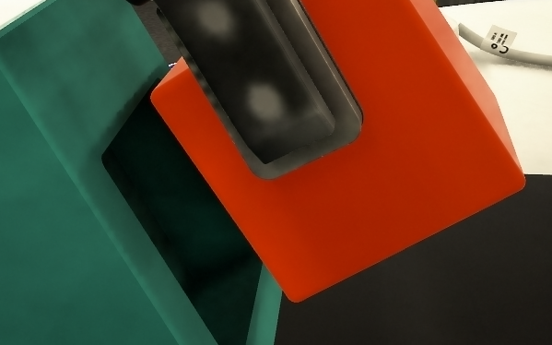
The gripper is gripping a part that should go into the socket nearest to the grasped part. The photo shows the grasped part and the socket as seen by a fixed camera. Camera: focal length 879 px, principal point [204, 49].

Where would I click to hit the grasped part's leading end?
[240, 156]
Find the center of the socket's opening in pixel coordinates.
[194, 210]
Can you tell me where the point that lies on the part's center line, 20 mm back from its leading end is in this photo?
[318, 110]
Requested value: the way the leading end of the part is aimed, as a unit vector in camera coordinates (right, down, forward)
[-0.80, 0.51, 0.31]
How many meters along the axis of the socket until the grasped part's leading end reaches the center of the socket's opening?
0.0136 m
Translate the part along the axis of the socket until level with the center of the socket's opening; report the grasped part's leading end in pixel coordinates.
[187, 182]
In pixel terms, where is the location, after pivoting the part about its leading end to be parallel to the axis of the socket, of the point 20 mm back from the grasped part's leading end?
[322, 115]
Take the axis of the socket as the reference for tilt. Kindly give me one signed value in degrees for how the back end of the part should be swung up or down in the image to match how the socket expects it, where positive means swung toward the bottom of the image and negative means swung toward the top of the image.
+3.4°
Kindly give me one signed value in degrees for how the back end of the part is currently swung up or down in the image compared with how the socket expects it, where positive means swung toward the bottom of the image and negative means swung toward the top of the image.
-3.4°
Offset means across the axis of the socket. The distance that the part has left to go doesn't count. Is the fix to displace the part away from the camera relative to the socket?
No
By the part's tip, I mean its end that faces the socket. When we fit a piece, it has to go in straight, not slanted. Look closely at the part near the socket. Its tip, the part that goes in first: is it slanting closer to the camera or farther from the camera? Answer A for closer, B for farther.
B
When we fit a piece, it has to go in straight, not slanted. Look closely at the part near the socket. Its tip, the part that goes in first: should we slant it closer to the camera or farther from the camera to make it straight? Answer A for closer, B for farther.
A
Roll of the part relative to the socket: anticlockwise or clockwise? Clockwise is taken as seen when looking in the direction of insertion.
Clockwise
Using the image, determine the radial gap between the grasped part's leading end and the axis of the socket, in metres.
0.0068
